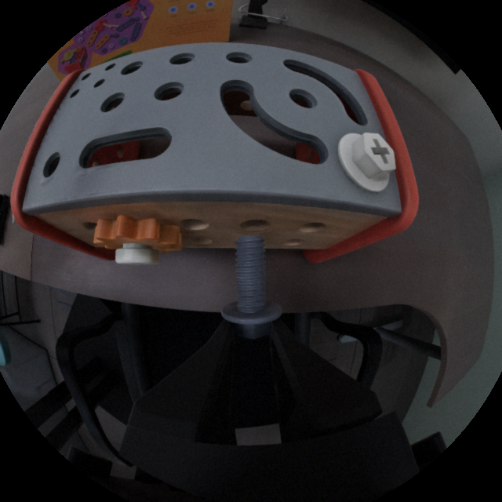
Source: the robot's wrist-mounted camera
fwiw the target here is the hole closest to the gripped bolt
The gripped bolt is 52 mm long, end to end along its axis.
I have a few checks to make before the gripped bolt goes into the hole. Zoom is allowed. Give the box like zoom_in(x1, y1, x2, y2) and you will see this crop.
zoom_in(120, 140, 330, 350)
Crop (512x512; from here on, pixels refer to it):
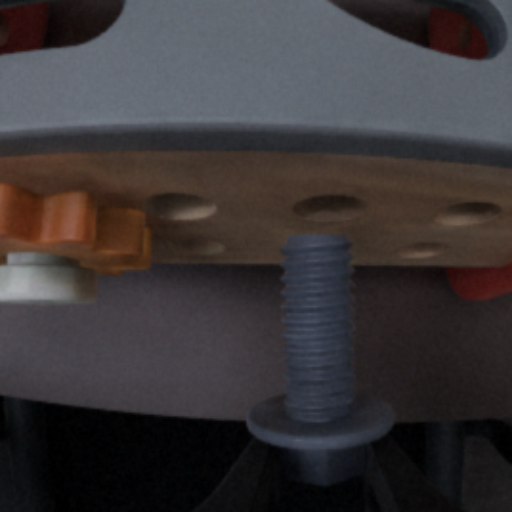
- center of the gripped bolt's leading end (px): (318, 235)
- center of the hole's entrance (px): (329, 208)
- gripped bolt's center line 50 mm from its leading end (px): (323, 457)
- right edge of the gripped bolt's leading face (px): (352, 235)
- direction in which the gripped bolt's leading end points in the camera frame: [-0.02, -1.00, -0.03]
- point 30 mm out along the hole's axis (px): (333, 339)
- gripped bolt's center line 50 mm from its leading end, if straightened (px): (324, 475)
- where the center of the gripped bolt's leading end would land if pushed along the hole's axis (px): (317, 199)

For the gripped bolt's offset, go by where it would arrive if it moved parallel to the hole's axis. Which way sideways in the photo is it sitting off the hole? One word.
left

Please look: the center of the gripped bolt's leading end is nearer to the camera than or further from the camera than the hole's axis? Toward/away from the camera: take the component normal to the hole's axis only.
nearer

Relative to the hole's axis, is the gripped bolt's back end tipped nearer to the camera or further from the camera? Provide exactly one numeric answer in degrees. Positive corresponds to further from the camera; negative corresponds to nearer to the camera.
15

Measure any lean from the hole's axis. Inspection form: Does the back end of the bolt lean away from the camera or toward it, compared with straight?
The back end leans 15° away from the camera.
